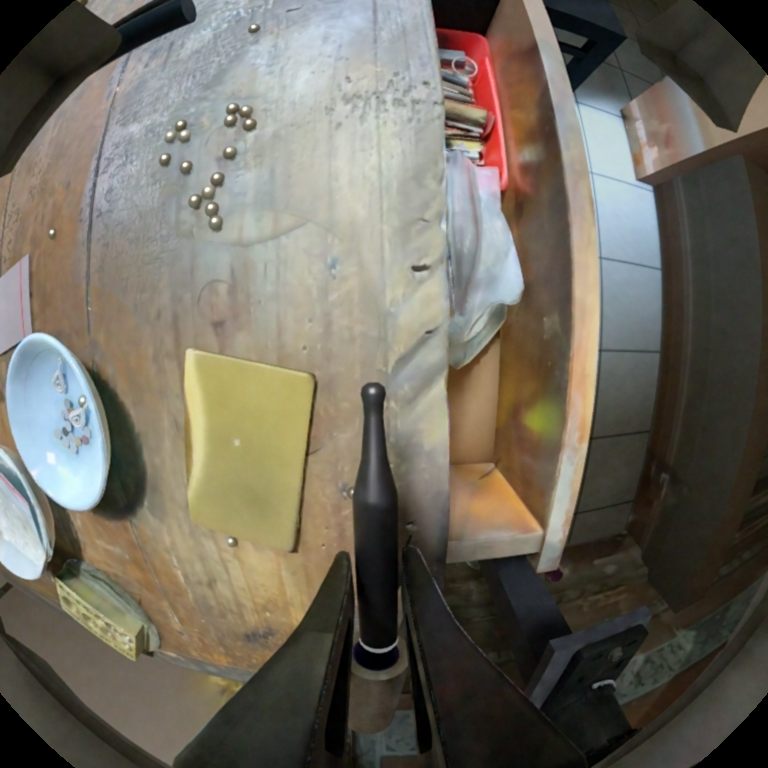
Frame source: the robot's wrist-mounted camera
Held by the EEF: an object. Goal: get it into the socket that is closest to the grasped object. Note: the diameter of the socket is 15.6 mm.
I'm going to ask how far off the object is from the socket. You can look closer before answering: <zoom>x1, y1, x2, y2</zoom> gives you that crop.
<zoom>250, 520, 460, 730</zoom>
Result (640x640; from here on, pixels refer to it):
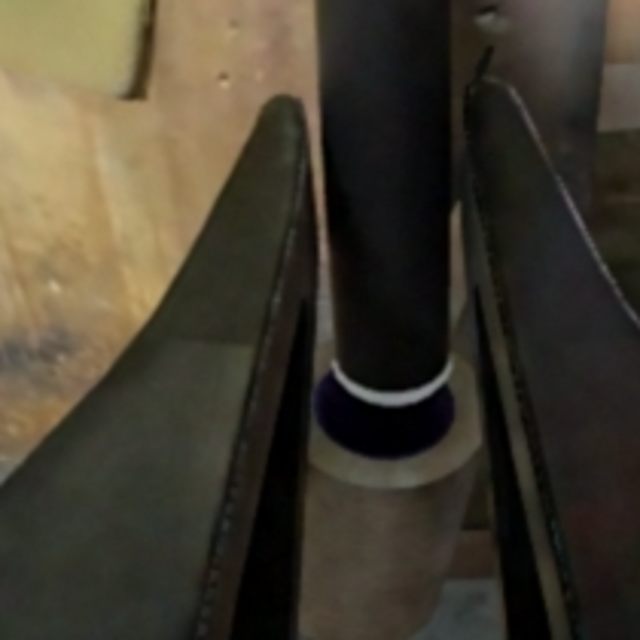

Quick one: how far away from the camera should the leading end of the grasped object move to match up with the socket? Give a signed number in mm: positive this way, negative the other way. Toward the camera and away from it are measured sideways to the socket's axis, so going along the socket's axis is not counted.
3.0

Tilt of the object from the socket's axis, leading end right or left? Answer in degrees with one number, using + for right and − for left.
6

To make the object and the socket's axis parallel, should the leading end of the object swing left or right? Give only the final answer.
Left

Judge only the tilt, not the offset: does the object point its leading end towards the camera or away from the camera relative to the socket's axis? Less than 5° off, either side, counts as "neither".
Towards
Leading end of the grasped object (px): (393, 374)
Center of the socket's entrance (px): (384, 405)
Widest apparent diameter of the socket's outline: 130 px
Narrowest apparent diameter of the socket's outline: 97 px
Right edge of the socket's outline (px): (449, 412)
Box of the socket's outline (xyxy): [319, 358, 448, 455]
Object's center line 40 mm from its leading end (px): (385, 95)
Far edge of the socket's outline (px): (391, 358)
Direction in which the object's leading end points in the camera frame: [0.01, 1.00, 0.06]
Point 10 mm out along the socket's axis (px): (390, 361)
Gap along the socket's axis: 11.5 mm
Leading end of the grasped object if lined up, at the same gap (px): (391, 354)
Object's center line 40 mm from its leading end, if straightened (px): (425, 130)
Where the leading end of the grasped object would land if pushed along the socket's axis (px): (385, 424)
